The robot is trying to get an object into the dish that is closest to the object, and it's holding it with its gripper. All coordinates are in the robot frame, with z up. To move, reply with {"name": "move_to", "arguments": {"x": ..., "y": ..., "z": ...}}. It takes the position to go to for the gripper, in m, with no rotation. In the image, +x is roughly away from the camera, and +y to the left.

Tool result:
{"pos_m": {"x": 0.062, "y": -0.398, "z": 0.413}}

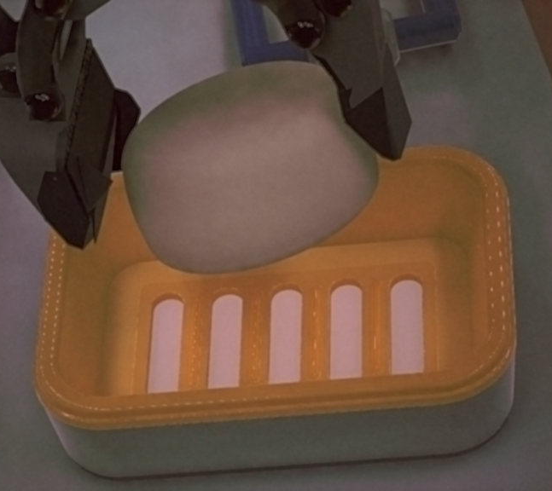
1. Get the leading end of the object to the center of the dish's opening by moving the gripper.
{"name": "move_to", "arguments": {"x": 0.058, "y": -0.397, "z": 0.395}}
